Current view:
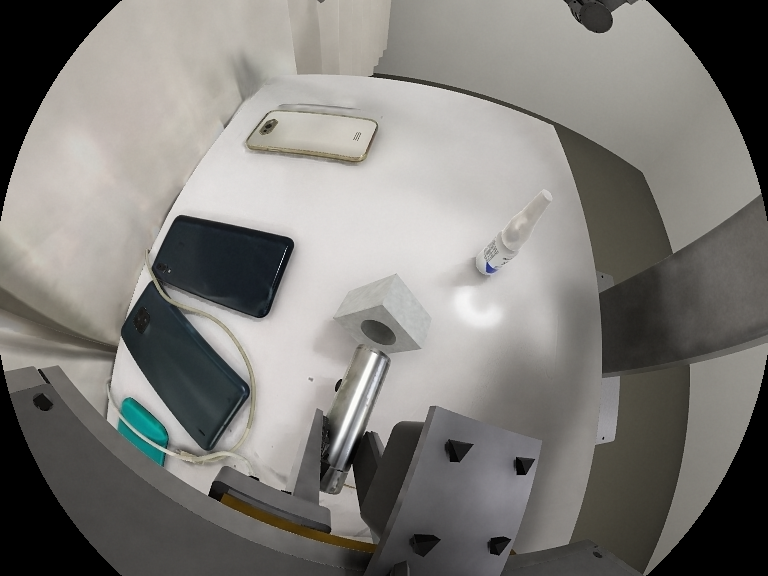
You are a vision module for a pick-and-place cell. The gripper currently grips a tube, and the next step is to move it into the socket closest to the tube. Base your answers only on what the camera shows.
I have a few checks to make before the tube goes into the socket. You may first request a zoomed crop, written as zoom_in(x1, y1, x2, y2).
zoom_in(260, 260, 470, 470)
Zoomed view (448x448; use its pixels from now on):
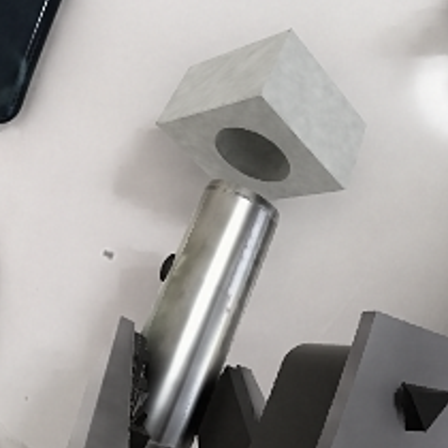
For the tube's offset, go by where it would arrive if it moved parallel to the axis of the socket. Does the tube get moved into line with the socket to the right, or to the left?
left
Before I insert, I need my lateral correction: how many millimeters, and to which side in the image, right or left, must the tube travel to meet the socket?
3.0 mm, left
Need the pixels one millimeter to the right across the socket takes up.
3.5
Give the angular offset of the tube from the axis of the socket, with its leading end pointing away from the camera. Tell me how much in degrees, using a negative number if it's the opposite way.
-9
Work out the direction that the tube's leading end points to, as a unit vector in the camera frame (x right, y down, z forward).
[0.36, -0.76, 0.54]
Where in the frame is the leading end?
(244,201)
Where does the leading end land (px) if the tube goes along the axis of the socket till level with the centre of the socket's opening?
(262,160)
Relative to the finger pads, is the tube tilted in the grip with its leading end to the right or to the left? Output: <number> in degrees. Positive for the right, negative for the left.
2
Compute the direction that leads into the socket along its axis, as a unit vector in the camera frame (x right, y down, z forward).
[0.33, -0.67, 0.66]
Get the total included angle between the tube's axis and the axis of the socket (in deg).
9
